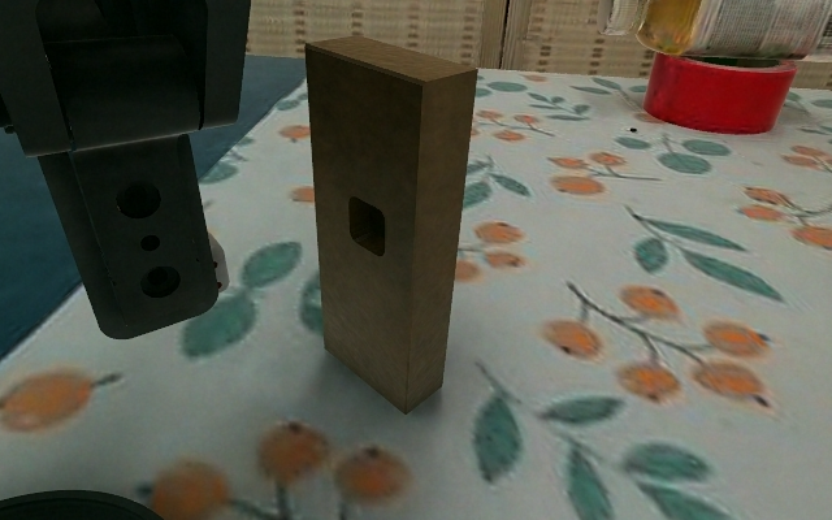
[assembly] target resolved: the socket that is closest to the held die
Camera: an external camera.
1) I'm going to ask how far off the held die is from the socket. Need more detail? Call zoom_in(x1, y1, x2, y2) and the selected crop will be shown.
zoom_in(110, 110, 420, 420)
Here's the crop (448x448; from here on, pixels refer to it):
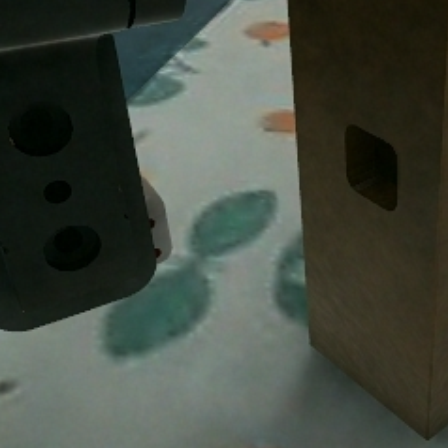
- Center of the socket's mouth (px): (370, 168)
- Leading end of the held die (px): (160, 213)
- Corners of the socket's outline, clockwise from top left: (344, 119), (398, 148), (397, 217), (346, 185)
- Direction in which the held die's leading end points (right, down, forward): [0.80, -0.30, 0.51]
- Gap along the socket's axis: 37 mm
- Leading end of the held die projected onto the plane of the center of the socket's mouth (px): (343, 139)

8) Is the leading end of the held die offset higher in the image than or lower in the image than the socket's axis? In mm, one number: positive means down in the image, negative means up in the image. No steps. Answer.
-7

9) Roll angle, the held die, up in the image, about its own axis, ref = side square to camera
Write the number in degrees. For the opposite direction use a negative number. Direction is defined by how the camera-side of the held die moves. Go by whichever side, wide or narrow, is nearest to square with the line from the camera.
-33

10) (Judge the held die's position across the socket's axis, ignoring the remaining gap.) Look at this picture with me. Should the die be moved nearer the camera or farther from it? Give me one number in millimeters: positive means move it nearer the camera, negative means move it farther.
+4 mm

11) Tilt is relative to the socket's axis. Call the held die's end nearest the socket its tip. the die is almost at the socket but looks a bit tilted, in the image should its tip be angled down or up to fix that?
its tip should be angled up.

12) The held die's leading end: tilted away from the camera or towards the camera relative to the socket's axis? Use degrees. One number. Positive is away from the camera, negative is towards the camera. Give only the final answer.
-8

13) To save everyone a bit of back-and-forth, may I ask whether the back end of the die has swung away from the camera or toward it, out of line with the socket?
Away
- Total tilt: 10 degrees
